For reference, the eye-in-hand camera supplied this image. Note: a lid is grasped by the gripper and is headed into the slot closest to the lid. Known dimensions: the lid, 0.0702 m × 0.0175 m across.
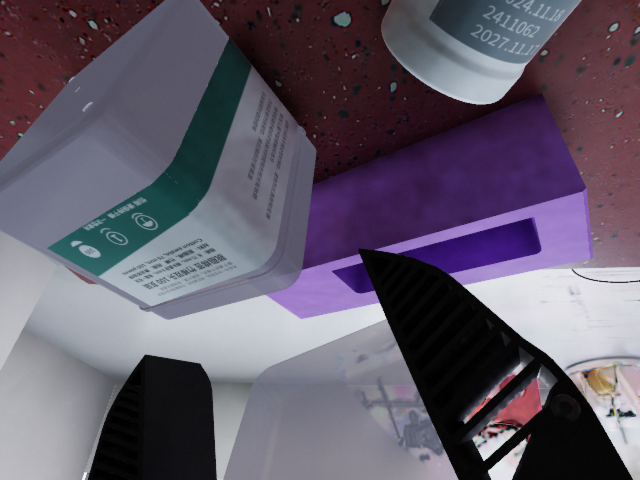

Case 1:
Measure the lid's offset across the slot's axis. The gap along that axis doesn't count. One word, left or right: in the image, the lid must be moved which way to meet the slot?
right
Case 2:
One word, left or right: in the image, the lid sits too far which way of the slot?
left
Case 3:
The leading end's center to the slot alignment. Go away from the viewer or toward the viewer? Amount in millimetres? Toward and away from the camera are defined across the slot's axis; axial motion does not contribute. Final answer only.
11.4 mm toward
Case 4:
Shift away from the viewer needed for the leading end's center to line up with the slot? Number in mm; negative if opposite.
-11.4
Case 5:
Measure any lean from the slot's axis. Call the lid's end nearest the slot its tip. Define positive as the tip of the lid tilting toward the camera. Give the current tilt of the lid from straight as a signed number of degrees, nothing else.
-29
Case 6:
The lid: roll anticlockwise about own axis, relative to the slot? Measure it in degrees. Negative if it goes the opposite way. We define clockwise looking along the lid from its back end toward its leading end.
1
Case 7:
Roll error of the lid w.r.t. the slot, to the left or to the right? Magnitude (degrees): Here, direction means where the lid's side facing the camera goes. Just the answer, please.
1 degree left
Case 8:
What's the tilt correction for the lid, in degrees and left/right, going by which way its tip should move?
3° right
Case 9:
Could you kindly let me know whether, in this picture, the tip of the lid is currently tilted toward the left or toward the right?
The tip is tilted toward the left.
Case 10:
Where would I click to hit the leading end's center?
(344,356)
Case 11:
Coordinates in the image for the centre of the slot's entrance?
(430,262)
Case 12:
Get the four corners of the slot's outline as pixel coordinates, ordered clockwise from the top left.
(331,270), (534,216), (543,252), (357,294)
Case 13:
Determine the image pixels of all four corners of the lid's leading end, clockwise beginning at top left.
(263,368), (412,307), (432,342), (287,397)
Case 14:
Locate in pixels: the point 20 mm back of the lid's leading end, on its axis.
(343,398)
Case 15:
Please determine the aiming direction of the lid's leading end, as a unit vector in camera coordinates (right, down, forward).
[0.08, -0.43, 0.90]
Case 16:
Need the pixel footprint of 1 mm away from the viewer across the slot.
1.4
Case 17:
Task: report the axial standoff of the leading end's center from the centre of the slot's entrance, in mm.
32.9
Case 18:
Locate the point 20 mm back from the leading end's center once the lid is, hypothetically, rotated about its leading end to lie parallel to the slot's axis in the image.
(343,413)
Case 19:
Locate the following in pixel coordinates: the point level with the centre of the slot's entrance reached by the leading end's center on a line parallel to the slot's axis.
(346,279)
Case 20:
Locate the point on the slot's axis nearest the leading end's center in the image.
(441,344)
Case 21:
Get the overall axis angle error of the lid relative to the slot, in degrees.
29
